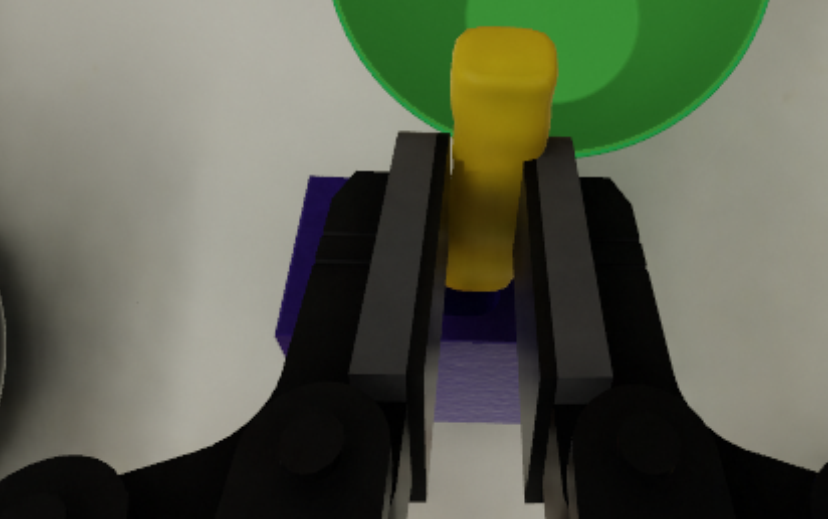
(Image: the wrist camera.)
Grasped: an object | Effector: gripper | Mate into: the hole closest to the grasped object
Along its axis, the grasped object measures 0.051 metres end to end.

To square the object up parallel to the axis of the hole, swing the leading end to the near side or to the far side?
Far side
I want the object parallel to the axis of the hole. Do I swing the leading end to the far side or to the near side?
Far side
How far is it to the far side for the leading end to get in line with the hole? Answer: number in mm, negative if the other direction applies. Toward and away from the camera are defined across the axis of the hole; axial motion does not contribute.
-1.7
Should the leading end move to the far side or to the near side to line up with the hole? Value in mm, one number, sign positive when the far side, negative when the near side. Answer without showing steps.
-1.7
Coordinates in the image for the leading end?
(475, 267)
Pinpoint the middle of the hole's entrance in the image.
(459, 283)
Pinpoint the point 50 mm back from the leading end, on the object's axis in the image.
(503, 61)
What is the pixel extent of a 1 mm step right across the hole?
6.0
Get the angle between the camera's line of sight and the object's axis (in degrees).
27 deg
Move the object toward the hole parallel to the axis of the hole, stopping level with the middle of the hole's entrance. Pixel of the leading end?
(474, 274)
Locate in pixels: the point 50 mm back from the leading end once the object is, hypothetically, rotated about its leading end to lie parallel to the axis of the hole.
(500, 87)
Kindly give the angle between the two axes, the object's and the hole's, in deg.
4 deg
